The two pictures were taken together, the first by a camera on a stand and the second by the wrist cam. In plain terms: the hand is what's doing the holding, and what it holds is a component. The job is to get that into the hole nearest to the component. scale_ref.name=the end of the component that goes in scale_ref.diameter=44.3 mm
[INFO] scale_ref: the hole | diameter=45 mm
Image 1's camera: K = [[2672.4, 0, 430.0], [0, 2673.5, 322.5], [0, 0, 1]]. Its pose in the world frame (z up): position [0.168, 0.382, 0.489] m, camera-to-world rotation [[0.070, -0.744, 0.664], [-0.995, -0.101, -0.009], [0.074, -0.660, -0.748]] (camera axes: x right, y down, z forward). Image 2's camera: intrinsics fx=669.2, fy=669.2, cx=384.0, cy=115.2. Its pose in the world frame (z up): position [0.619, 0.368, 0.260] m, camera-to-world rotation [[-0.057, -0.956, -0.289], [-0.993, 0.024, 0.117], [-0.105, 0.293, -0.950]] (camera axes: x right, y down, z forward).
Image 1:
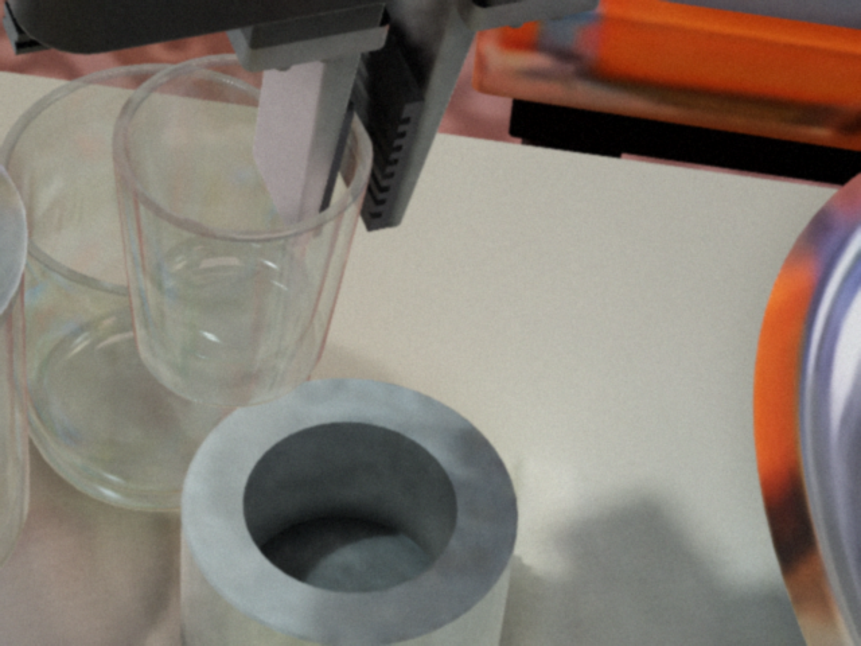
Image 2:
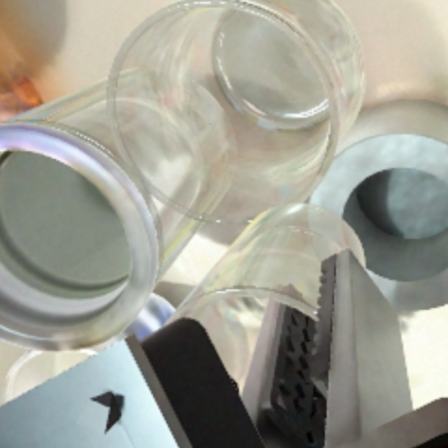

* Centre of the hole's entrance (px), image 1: [350, 505]
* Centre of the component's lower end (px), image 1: [229, 337]
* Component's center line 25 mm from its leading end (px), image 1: [235, 254]
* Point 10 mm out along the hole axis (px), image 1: [352, 475]
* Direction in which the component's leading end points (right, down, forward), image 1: [-0.10, 0.65, 0.75]
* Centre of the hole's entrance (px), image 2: [403, 226]
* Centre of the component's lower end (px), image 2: [302, 258]
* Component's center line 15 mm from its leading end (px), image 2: [292, 284]
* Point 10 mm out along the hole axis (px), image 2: [401, 239]
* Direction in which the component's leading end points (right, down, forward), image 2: [0.07, -0.30, 0.95]
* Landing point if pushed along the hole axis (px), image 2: [326, 203]
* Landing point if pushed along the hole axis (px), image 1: [226, 458]
